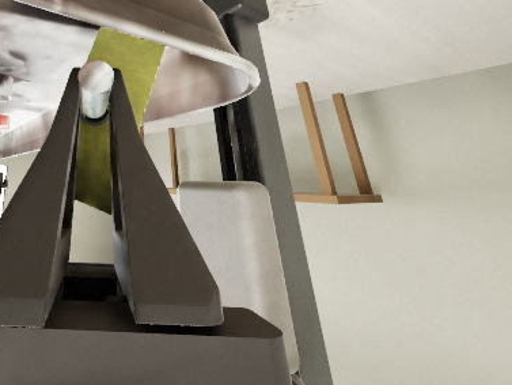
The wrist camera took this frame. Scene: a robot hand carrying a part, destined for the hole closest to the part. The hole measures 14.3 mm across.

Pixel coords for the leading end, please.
[94, 107]
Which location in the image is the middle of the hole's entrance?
[95, 108]
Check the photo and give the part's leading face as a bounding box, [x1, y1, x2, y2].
[82, 95, 106, 118]
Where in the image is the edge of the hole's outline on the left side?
[81, 109]
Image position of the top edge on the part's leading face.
[94, 95]
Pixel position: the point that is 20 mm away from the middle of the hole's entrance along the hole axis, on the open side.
[92, 98]
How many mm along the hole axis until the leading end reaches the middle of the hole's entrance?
Can't tell exactly when looking along the axis: roughly 0 to 8 mm. A side view would help.
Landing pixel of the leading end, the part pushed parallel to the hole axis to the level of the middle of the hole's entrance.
[94, 108]
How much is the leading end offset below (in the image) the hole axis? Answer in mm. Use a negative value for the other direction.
0
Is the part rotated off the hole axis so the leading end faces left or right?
Left
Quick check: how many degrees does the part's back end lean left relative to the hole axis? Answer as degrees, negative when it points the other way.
-5
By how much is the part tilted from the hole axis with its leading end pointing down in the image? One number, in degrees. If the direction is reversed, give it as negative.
2
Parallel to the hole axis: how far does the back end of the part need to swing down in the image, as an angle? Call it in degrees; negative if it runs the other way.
2
